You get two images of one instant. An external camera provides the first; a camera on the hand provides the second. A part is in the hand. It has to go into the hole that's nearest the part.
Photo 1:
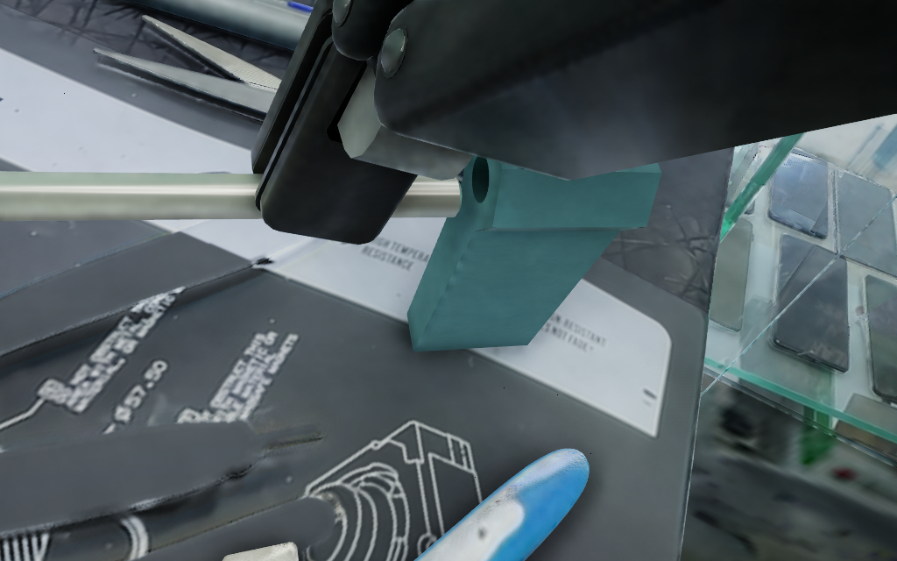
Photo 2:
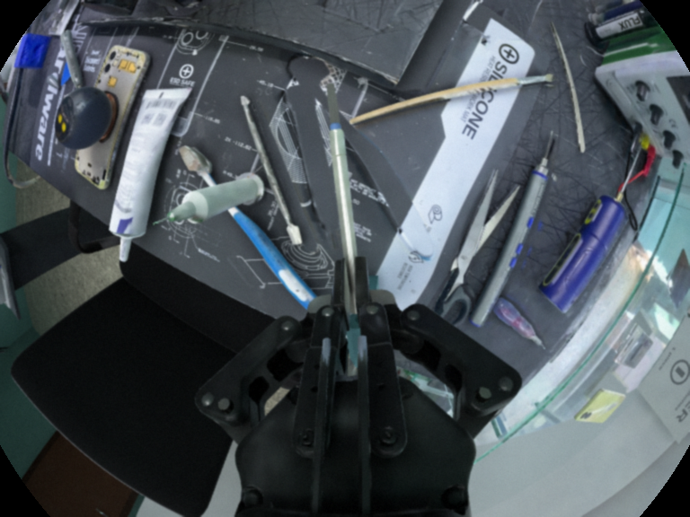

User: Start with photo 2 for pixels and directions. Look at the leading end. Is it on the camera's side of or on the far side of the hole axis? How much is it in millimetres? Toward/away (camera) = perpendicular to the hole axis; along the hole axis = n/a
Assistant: Far side, 1.9 mm
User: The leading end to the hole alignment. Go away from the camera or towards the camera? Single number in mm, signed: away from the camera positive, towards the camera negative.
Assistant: -1.9
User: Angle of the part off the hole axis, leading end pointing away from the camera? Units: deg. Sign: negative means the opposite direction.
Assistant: -1
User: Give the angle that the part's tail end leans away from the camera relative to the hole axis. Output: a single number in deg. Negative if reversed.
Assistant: 1
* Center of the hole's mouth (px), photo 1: (480, 178)
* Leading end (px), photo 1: (456, 196)
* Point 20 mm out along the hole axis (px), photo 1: (379, 176)
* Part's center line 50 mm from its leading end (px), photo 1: (179, 196)
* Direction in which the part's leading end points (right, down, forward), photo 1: [0.95, -0.03, 0.30]
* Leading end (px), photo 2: (356, 311)
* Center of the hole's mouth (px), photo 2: (362, 319)
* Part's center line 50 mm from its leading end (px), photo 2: (348, 235)
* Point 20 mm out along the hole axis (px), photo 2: (359, 291)
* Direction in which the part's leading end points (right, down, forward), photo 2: [0.11, 0.93, 0.34]
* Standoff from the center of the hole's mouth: 5.1 mm
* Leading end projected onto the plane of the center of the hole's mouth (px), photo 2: (357, 318)
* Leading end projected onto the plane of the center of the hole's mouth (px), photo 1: (481, 196)
